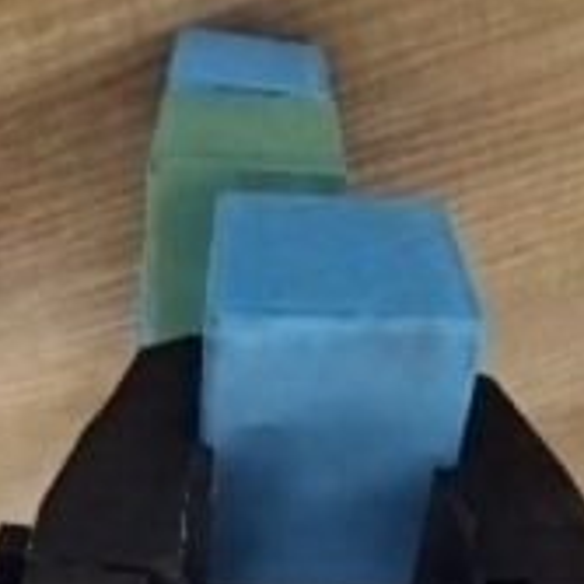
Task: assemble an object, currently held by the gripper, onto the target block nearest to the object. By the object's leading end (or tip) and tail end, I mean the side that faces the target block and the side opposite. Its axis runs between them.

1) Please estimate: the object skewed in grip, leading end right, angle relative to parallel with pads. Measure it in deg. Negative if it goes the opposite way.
0

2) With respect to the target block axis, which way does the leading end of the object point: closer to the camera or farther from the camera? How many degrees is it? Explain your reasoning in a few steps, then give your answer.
Leading end at (311, 387)
20 mm back along its center line: (313, 481)
If it were straight, that would be at (314, 482)
The difference has a component of 0.8 px closer to the camera
At about 5.76 px/mm, that's 0.8 / 5.76 = 0.1 mm
Its tail end leans asin(0.1 / 20) = 0° that way
Answer: 0°

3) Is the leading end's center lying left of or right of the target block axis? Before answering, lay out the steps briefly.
Leading end at (311, 387), target block at (236, 336)
Gap along the axis ≈ 21.5 mm
Pushed straight on, it lands at (309, 306)
Its miss has a component of 72.0 px right
Scale that way ≈ 6.24 px/mm
Offset = 72.0 / 6.24 = 11.5 mm
Answer: right

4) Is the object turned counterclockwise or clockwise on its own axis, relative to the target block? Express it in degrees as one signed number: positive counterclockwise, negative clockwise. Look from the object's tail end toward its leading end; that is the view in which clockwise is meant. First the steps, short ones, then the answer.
Across its leading end, its midline runs from (207, 380) to (414, 392)
Matched to the target block, that would run from (207, 380) to (413, 393)
So it's rolled about 0°
Answer: 0

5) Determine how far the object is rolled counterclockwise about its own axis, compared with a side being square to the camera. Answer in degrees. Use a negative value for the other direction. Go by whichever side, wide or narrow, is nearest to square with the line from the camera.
-6

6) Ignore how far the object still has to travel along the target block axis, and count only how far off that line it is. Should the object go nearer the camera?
No

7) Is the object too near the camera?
Yes

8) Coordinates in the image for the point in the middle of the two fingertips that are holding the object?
(313, 423)

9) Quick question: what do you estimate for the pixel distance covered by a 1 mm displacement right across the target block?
6.2

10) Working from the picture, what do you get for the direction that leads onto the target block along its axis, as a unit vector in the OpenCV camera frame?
[0.02, -0.37, 0.93]

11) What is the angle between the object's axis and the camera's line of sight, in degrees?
37

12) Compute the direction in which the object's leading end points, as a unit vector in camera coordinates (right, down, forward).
[0.03, -0.36, 0.93]

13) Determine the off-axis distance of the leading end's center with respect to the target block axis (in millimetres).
13.2
